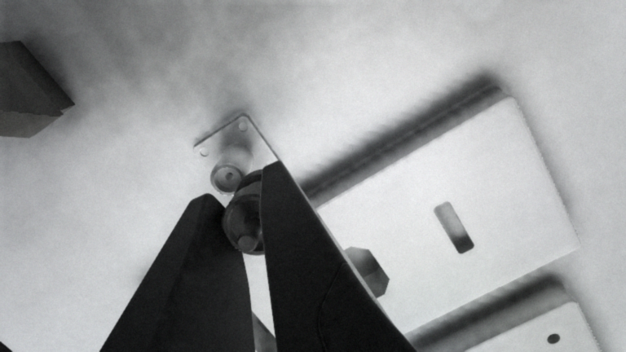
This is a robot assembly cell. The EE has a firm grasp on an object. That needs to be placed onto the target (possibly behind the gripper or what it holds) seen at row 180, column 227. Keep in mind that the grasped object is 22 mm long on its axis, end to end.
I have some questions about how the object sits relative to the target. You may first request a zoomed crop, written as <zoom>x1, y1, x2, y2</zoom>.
<zoom>200, 110, 380, 290</zoom>
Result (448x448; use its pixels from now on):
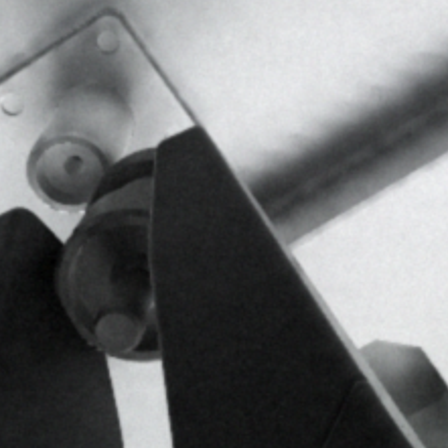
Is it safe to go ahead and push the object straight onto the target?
No. Swing the object's tail end 6° right, pivoting on its leading end. Move the object 10 mm left and 1 mm toward the camera. Then guide it straight on.
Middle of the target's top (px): (69, 174)
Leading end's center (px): (168, 219)
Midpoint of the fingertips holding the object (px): (114, 218)
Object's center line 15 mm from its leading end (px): (136, 289)
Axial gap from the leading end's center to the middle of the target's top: 1 mm
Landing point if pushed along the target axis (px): (170, 213)
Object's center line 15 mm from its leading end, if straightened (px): (152, 298)
